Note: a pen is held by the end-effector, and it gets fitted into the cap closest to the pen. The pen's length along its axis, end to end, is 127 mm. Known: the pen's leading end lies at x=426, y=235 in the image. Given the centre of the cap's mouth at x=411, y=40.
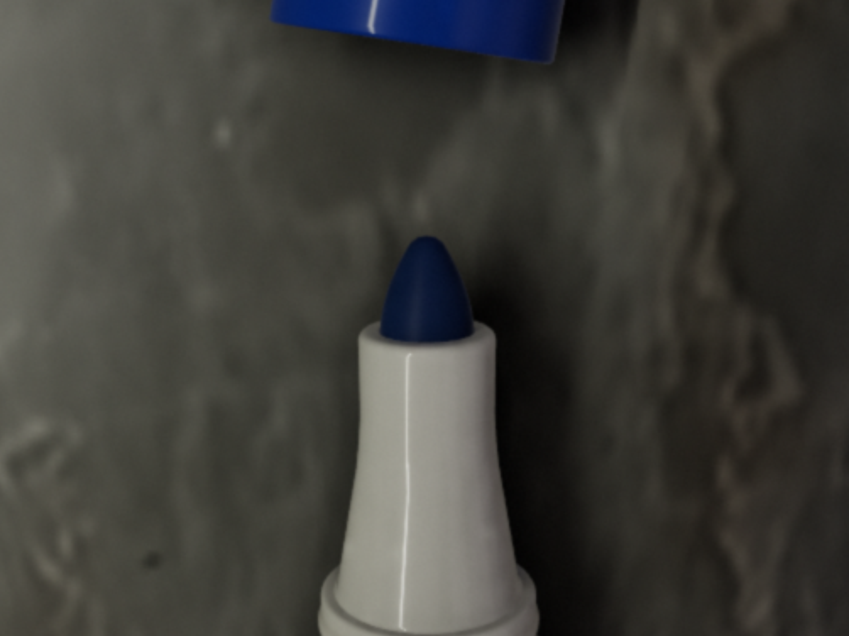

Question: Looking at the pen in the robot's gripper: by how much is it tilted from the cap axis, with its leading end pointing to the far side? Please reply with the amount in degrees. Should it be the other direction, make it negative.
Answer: 1
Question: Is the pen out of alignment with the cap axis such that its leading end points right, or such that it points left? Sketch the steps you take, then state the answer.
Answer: Leading end at x=426, y=235
20 mm back along its center line: x=428, y=597
If it were straight, that would be at x=371, y=590
The difference has a component of 57.2 px right
At about 18.02 px/mm, that's 57.2 / 18.02 = 3.2 mm
Its rear end leans asin(3.2 / 20) = 9° that way, so its leading end points left
Final answer: Left
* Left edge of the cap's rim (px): x=287, y=24
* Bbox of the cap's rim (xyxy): [288, 24, 533, 61]
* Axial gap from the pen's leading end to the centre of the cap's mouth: 9.3 mm
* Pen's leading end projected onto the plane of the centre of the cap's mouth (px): x=457, y=48
